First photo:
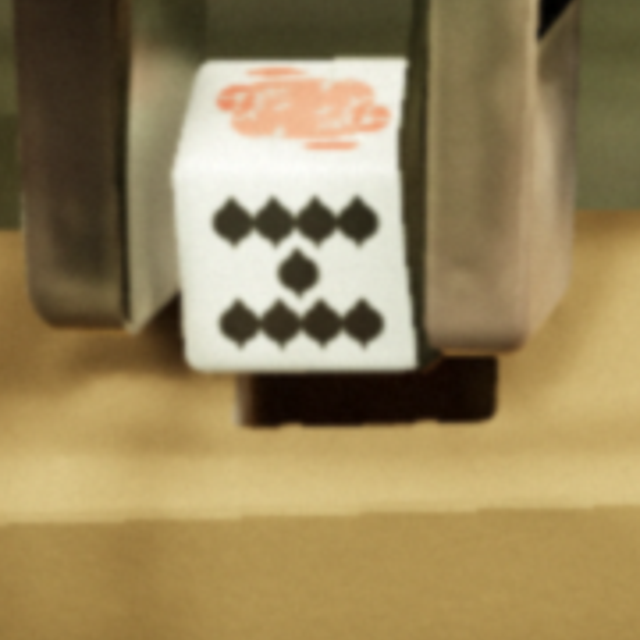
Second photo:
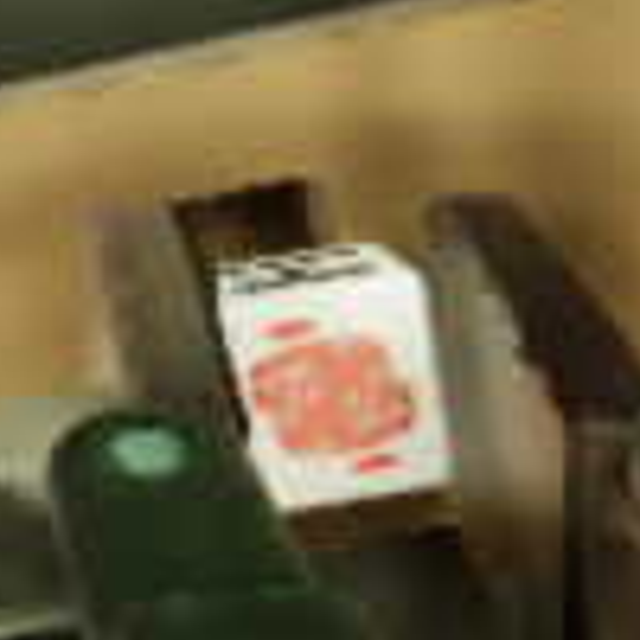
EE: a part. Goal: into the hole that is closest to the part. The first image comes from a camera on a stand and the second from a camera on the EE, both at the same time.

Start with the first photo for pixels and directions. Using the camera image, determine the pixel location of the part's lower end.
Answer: [314, 318]
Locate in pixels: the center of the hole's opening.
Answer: [367, 362]
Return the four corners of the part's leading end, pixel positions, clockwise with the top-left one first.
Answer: [210, 262], [440, 259], [424, 377], [184, 380]
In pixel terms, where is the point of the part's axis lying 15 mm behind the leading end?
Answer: [300, 119]
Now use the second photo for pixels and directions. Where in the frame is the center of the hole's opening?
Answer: [234, 301]
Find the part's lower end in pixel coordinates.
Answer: [294, 353]
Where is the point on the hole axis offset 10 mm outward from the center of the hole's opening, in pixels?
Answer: [257, 328]
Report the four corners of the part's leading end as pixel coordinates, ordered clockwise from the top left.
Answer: [178, 270], [377, 235], [408, 434], [211, 469]
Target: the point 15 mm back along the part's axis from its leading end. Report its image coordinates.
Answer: [333, 394]
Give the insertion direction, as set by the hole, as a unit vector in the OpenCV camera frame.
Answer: [-0.04, -0.11, 0.99]
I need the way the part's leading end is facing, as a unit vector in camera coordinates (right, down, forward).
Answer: [-0.04, -0.08, 1.00]
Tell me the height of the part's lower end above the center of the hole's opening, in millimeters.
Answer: 0.8 mm
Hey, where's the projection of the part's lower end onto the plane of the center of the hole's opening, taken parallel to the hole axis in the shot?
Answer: [292, 350]
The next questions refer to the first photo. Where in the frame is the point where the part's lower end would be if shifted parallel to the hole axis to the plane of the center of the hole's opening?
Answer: [315, 329]
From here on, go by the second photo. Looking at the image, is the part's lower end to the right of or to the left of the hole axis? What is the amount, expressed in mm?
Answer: right, 4.6 mm
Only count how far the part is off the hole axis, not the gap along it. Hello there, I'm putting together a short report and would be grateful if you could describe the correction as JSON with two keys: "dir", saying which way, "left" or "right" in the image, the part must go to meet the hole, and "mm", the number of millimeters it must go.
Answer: {"dir": "left", "mm": 4.6}
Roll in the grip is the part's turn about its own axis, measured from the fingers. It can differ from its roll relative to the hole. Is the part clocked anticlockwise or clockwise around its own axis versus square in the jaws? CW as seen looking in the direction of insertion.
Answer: anticlockwise
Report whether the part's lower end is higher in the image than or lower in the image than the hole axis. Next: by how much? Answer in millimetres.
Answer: lower, 4.0 mm
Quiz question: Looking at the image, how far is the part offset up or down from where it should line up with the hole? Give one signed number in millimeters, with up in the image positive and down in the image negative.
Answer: -4.0 mm
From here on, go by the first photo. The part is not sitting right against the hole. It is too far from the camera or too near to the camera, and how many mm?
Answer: Too far from the camera, by 5.1 mm.
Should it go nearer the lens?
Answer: Yes
